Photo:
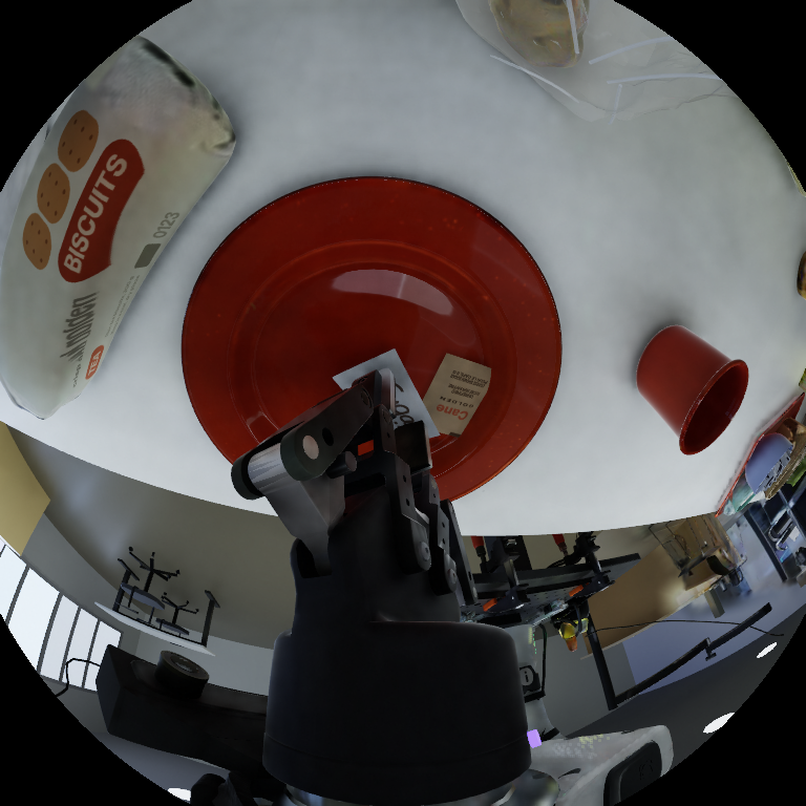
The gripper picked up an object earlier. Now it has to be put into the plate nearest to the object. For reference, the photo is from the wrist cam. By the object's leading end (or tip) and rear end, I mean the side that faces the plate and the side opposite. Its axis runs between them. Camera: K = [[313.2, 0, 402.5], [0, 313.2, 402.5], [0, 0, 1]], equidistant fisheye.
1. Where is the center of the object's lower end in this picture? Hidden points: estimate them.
[390, 403]

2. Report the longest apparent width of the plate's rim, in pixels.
363 px

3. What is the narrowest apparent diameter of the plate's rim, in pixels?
323 px

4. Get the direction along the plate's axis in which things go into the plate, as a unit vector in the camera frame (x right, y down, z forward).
[-0.07, -0.58, 0.81]

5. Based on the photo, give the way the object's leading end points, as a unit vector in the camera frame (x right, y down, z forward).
[0.16, -0.64, 0.75]

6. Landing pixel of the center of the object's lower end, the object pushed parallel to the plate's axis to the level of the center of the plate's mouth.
[389, 391]

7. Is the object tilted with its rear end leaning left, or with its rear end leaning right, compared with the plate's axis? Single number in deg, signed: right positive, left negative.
-13

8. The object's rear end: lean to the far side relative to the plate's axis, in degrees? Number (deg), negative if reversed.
5

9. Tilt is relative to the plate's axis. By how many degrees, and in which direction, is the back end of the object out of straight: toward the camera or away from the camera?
5°, away from the camera

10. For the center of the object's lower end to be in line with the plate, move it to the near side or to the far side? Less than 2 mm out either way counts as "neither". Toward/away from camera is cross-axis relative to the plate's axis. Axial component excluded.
neither

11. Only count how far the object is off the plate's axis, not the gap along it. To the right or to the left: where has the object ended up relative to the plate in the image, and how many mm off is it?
To the right, 12.3 mm

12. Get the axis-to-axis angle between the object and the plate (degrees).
14°
